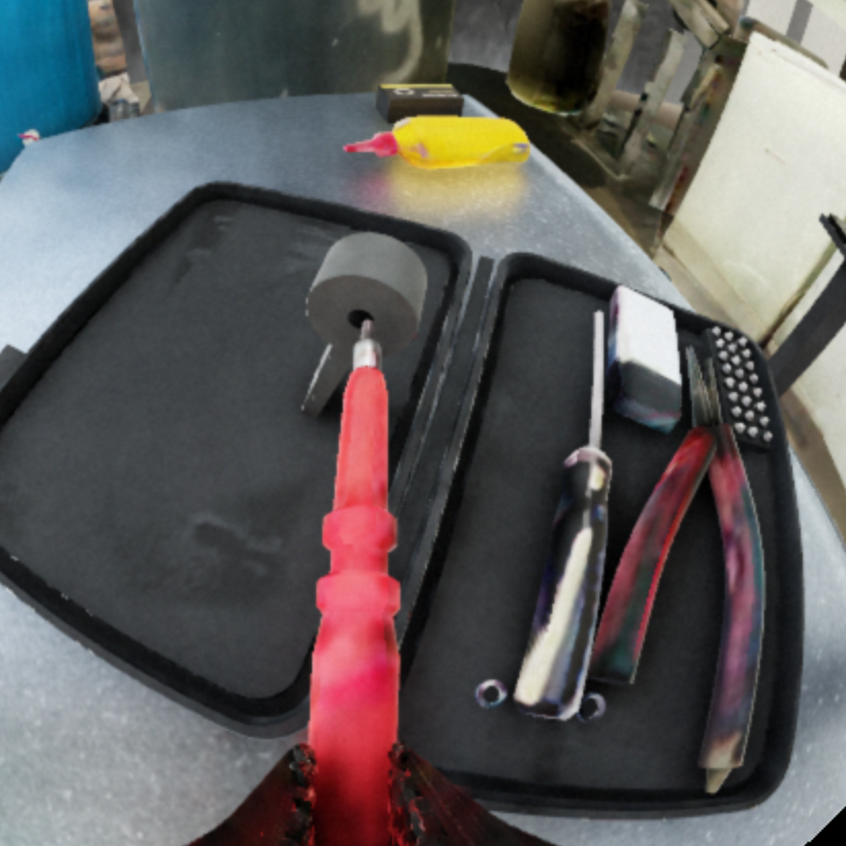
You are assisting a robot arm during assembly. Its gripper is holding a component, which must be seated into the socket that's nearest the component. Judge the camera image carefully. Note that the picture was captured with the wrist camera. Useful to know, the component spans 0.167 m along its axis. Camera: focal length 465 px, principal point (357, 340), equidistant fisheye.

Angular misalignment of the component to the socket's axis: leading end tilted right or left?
left
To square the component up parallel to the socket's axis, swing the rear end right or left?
left
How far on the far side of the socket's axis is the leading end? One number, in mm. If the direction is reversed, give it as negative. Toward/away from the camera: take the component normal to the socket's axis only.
-3.3
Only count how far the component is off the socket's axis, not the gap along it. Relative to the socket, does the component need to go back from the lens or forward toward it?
Back from the lens, 3.3 mm.
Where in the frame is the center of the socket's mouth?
(360, 319)
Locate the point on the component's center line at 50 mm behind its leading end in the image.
(362, 502)
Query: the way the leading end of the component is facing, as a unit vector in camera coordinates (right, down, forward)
[0.04, -0.75, 0.66]
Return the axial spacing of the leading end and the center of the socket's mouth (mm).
3.5 mm
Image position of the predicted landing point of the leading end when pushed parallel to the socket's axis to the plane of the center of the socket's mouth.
(371, 314)
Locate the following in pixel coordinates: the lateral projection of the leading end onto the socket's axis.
(357, 328)
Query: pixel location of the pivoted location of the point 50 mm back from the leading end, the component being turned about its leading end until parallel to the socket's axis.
(314, 495)
